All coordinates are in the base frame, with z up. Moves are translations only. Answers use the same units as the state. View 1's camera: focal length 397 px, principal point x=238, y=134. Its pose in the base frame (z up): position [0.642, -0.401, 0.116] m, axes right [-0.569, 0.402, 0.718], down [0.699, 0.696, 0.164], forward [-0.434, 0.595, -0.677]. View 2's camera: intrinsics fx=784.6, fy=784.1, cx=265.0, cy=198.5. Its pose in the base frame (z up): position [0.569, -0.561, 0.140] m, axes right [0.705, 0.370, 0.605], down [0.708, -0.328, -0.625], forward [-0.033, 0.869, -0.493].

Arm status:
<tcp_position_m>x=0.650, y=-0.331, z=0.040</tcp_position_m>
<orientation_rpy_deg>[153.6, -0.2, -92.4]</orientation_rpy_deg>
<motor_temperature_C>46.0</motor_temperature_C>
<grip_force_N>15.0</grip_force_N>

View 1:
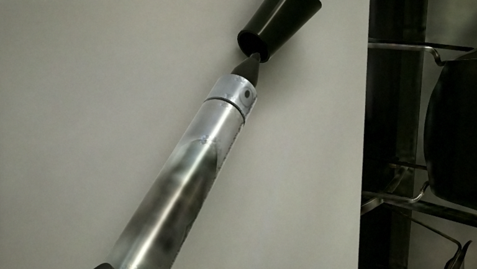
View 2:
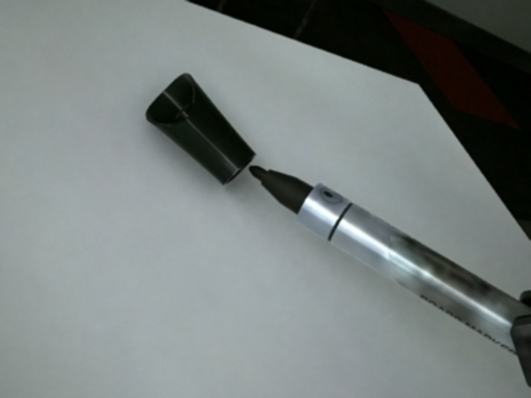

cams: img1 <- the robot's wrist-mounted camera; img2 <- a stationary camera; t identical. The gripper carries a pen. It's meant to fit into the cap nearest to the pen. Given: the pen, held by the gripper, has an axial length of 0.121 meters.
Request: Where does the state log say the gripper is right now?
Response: x=0.650, y=-0.331, z=0.040
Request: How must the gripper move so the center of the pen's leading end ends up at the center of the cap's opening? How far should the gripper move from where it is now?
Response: x=-0.001, y=-0.002, z=-0.002
